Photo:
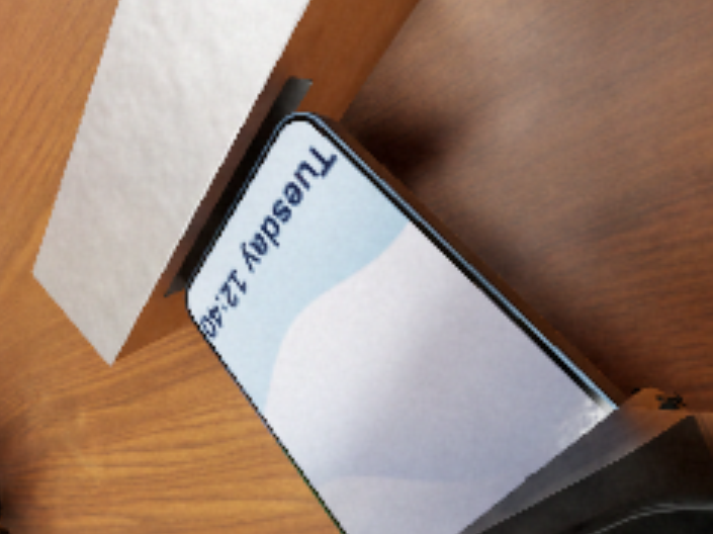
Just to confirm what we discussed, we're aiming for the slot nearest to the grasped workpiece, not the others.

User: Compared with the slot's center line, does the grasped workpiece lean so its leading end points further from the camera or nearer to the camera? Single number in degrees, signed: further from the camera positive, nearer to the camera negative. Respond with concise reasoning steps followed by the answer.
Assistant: If it were straight, the grasped workpiece would be seen about 69° from end-on
It's seen about 60° from end-on
Its rear end leans 69 - 60 = 9° nearer to the camera, so its leading end points further from the camera
Answer: 9
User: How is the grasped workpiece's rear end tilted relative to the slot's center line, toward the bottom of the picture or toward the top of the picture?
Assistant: Down
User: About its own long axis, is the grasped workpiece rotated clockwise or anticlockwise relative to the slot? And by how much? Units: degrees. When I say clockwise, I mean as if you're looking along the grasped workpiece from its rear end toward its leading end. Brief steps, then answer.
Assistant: Across its leading end, its midline runs from (190, 289) to (294, 112)
Matched to the slot, that would run from (190, 289) to (295, 112)
So it's rolled about 1° anticlockwise
Answer: Anticlockwise, 1°
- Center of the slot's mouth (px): (229, 202)
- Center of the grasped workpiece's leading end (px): (235, 212)
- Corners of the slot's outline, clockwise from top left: (288, 76), (314, 80), (189, 287), (162, 298)
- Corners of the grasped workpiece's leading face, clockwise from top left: (284, 110), (304, 114), (200, 287), (181, 291)
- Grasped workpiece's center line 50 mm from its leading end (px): (347, 346)
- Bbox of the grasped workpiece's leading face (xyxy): [181, 110, 304, 291]
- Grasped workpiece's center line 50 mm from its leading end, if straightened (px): (361, 336)
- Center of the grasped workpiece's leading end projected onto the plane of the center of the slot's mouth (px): (225, 202)
